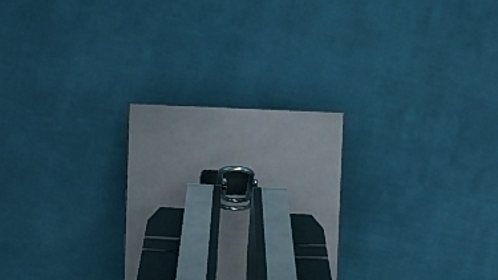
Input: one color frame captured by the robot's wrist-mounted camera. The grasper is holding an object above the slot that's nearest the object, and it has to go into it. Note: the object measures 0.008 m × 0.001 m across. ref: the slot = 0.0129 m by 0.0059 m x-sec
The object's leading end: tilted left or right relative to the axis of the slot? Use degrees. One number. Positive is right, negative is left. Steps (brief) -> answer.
Leading end at [234, 209]
20 mm back along its center line: [236, 181]
If it were straight, that would be at [236, 212]
The difference has a component of 1.1 px right
At about 5.13 px/mm, that's 1.1 / 5.13 = 0.2 mm
Its back end leans asin(0.2 / 20) = 1° that way, so its leading end points left
=> -1
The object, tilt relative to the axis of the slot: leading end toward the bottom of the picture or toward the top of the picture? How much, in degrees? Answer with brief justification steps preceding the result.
Leading end at [234, 209]
20 mm back along its center line: [236, 181]
If it were straight, that would be at [236, 212]
The difference has a component of 31.0 px toward the top of the picture
At about 5.12 px/mm, that's 31.0 / 5.12 = 6.1 mm
Its back end leans asin(6.1 / 20) = 18° that way, so its leading end points toward the bottom of the picture
=> Down, 18°
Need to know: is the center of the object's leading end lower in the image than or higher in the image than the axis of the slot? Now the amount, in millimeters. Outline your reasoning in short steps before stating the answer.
Leading end at [234, 209], slot at [226, 183]
Gap along the axis ≈ 21.8 mm
Pushed straight in, it lands at [232, 206]
Its miss has a component of 23.0 px toward the bottom of the picture
Scale that way ≈ 4.21 px/mm
Offset = 23.0 / 4.21 = 5.5 mm
=> Lower, 5.5 mm
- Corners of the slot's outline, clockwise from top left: [199, 169], [254, 171], [253, 196], [198, 194]
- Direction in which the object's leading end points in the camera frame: [-0.08, 0.25, 0.96]
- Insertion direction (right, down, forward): [-0.07, -0.05, 1.00]
